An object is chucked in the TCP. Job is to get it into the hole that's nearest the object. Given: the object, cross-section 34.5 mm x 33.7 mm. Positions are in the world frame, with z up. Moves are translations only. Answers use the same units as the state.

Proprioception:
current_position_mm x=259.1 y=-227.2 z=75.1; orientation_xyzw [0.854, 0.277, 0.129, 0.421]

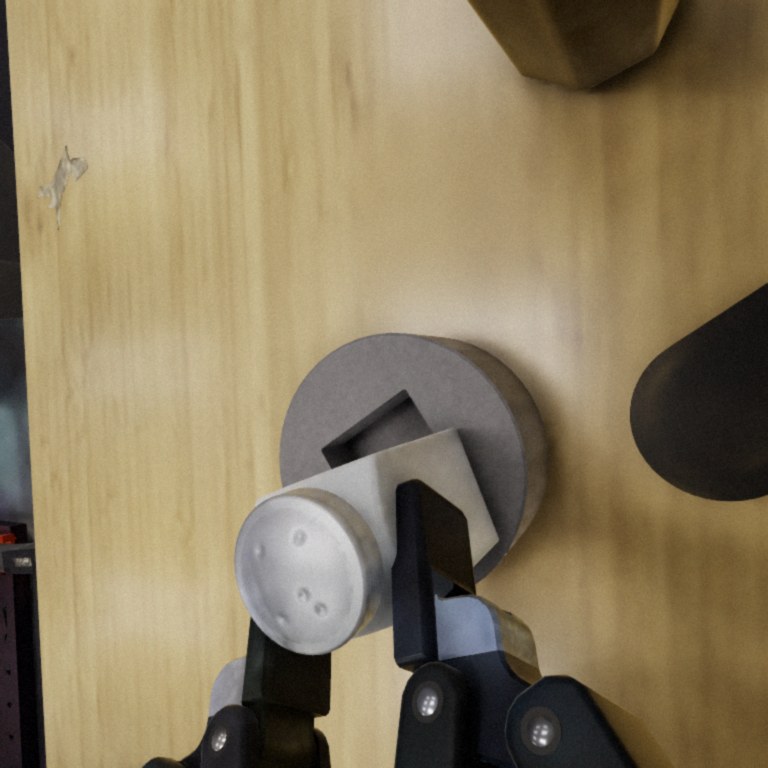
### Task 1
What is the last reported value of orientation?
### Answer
[0.854, 0.277, 0.129, 0.421]

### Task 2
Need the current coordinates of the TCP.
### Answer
x=259.1 y=-227.2 z=75.1

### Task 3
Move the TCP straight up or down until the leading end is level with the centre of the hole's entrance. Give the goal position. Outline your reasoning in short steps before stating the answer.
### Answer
Now at x=259.1 y=-227.2 z=75.1
Move by x=0.0 y=0.0 z=-0.4
x: 259.1 + 0.0 = 259.1
y: -227.2 + 0.0 = -227.2
z: 75.1 - 0.4 = 74.7
Final answer: x=259.1 y=-227.2 z=74.7
